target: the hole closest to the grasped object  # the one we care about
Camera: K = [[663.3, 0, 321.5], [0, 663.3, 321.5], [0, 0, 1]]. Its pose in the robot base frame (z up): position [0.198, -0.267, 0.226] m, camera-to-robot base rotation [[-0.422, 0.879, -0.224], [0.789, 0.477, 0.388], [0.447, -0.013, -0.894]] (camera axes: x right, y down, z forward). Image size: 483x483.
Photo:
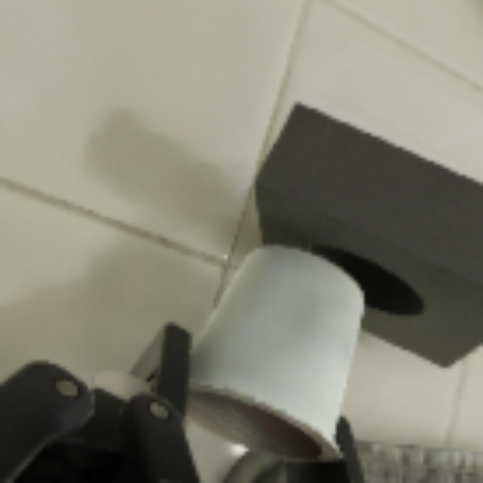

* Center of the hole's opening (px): [358, 281]
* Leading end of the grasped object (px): [305, 282]
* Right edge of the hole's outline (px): [422, 312]
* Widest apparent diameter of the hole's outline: 143 px
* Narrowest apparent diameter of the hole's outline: 43 px
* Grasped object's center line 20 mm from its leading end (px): [280, 343]
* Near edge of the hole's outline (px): [371, 261]
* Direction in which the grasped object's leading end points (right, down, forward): [0.32, -0.85, 0.42]
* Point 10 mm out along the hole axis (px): [344, 312]
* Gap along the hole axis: 7.2 mm
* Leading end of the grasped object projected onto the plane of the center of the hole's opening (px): [315, 260]
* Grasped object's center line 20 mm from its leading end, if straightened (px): [274, 344]
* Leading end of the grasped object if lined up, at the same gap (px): [348, 303]
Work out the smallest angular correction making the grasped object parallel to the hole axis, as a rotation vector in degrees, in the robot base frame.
[0, 13, 1]
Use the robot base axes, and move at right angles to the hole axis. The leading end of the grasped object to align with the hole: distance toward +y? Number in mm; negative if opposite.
+12.7
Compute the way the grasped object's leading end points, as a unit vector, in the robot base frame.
[-0.98, 0.01, -0.22]
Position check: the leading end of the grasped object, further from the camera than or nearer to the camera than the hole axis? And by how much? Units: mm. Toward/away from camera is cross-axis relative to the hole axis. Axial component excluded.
Can't tell exactly from this view: somewhere between 10.0 mm nearer and 4.0 mm further. A closer look or another angle would help.
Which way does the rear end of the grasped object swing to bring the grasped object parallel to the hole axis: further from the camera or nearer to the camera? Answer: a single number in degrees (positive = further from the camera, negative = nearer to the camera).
+12
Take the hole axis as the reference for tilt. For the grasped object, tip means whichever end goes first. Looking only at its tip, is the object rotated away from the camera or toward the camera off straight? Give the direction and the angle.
Away from the camera, 12°
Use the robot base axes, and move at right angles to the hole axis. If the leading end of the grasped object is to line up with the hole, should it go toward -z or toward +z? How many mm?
4.9 mm +z
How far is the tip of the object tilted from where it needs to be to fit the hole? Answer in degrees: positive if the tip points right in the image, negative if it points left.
-4°
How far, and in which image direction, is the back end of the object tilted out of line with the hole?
4° to the right
